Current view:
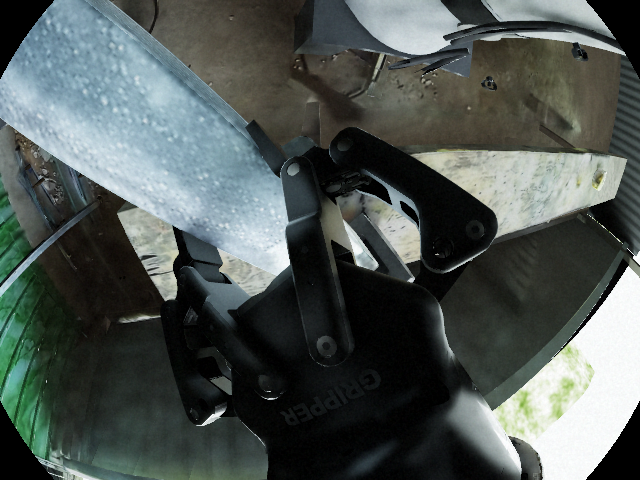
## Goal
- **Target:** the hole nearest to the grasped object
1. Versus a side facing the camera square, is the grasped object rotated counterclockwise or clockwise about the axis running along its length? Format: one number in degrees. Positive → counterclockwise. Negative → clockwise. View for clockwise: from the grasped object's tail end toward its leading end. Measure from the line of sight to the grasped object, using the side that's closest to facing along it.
-19
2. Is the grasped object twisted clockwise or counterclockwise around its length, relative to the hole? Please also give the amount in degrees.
counterclockwise, 1°
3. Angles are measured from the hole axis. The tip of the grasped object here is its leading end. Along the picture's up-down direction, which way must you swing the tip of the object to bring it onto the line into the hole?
Upward
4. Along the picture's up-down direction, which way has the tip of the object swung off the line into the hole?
Downward
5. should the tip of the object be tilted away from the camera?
yes
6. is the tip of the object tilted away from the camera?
no
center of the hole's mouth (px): [355, 268]
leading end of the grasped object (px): [343, 263]
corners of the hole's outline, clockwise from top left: [323, 265], [362, 233], [390, 271], [347, 303]
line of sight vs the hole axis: 24°
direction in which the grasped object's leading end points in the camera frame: [0.50, 0.39, 0.77]
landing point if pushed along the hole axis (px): [354, 267]
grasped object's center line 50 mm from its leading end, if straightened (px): [316, 253]
